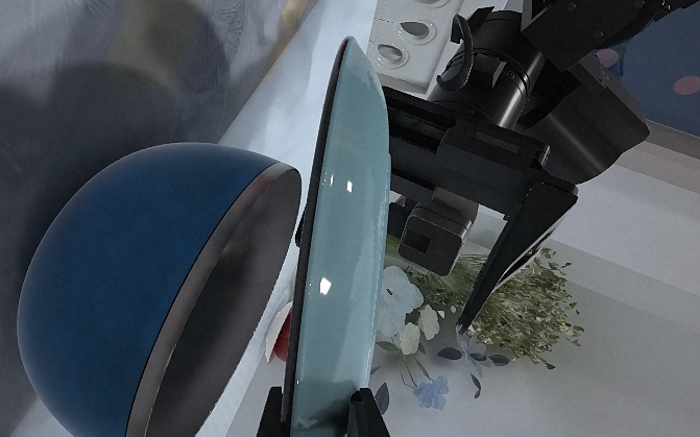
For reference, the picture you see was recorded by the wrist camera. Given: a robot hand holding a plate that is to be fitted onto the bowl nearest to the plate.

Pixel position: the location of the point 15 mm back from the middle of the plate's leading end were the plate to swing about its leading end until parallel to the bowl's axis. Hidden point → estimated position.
(358, 278)
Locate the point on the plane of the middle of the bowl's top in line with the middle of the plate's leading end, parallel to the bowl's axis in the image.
(273, 242)
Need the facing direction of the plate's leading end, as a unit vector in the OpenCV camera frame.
[-0.99, -0.11, 0.09]
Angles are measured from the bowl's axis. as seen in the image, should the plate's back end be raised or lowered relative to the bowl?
it should be lowered.
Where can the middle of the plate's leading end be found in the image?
(324, 263)
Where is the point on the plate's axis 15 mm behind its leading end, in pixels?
(361, 268)
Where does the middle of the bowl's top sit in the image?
(239, 311)
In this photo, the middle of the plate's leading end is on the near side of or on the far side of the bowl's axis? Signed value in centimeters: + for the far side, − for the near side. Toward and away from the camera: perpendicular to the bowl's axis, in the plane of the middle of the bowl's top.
0.43
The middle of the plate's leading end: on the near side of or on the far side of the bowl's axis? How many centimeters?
Far side, 0.43 cm
